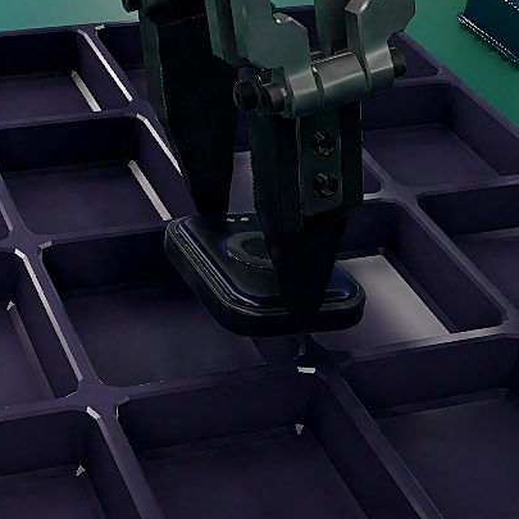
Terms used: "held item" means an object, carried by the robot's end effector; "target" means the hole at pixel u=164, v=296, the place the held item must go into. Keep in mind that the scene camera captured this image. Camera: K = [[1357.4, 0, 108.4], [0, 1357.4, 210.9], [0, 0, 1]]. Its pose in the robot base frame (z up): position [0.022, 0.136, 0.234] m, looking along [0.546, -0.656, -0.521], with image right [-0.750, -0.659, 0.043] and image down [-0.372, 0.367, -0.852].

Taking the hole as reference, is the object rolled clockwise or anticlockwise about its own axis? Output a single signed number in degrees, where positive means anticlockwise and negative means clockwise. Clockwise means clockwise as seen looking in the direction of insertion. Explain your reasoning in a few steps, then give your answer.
Across its leading end, its midline runs from (188, 290) to (327, 279)
Matched to the hole, that would run from (188, 290) to (327, 280)
So it's rolled about 1° anticlockwise
=> 1

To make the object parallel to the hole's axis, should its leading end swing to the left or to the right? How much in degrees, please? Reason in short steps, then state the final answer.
Leading end at (259, 285)
10 mm back along its center line: (265, 250)
If it were straight, that would be at (263, 252)
The difference has a component of 1.7 px to the right
At about 4.0 px/mm, that's 1.7 / 4.0 = 0.4 mm
Its tail end leans asin(0.4 / 10) = 2° that way, so its leading end points to the left
=> 2 degrees right

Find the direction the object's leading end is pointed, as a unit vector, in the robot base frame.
[-0.02, 0.11, -0.99]

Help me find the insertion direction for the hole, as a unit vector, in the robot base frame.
[0.00, 0.00, -1.00]

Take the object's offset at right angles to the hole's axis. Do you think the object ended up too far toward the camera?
Yes

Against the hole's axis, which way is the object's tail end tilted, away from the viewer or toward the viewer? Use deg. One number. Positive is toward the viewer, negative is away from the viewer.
-6

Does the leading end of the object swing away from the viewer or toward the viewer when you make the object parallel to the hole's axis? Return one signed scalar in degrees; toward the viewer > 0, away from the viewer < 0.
-6

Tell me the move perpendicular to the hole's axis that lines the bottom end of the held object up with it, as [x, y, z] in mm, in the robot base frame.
[28.5, 1.5, 0.0]

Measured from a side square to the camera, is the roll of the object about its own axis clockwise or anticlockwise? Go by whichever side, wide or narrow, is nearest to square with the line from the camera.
Anticlockwise
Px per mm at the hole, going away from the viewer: 2.1
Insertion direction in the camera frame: [-0.04, 0.85, 0.52]
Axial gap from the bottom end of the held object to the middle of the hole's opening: 17.0 mm
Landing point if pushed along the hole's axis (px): (252, 338)
